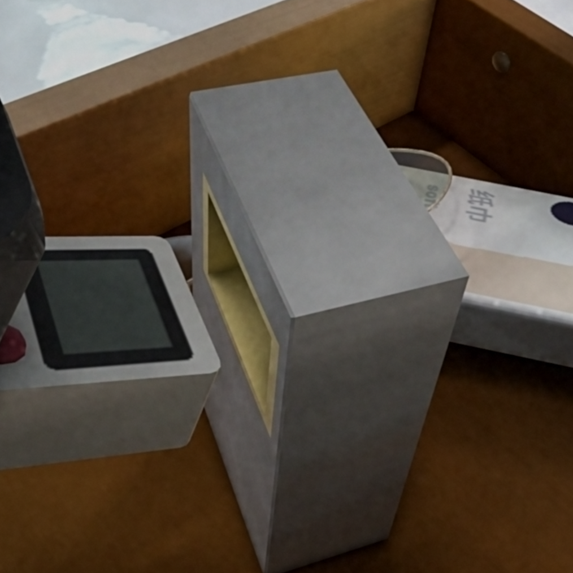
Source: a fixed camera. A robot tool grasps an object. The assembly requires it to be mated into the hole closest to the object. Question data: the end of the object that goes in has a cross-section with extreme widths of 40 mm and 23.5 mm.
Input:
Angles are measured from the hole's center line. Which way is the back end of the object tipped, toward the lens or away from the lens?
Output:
Toward the lens
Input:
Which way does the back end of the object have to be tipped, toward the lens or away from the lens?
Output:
Away from the lens
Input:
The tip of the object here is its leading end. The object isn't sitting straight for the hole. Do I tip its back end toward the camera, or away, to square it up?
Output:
Away
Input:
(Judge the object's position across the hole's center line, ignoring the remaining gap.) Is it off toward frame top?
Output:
No
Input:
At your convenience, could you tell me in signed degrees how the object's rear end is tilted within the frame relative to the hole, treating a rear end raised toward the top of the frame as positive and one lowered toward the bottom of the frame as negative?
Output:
+9°
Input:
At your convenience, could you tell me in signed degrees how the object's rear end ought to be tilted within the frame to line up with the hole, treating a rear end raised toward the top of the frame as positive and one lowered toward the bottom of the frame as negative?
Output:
-9°
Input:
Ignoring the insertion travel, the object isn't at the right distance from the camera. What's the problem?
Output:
It's too close to the camera.
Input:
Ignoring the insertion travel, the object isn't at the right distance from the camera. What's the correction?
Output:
Move it farther from the camera.
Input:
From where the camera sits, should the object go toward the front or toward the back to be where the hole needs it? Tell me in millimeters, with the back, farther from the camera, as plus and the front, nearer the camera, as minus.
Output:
+2.7 mm
